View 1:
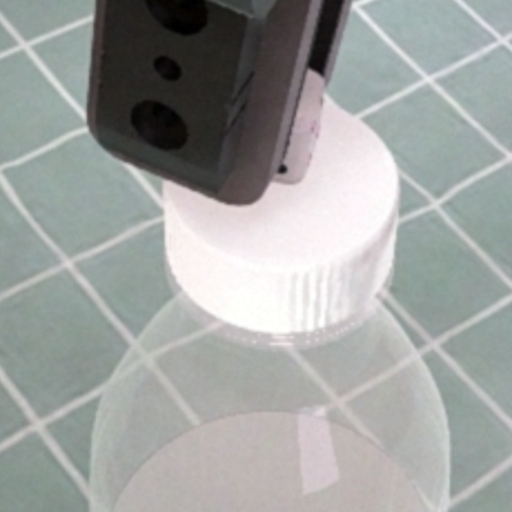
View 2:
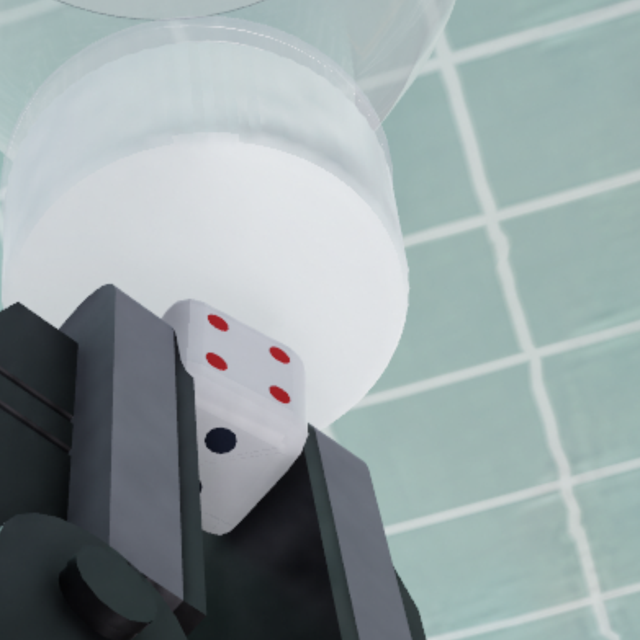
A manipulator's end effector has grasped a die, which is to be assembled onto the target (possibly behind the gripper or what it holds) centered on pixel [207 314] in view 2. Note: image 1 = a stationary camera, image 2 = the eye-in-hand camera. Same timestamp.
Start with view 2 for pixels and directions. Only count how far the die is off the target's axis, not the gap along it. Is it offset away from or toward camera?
Away

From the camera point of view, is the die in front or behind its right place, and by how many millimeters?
Behind, 2 mm

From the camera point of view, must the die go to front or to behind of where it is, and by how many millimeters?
To front, 2 mm

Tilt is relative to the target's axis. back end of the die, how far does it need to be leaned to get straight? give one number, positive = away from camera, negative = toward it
+5°

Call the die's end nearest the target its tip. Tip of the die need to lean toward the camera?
Yes

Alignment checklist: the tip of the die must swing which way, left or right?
left
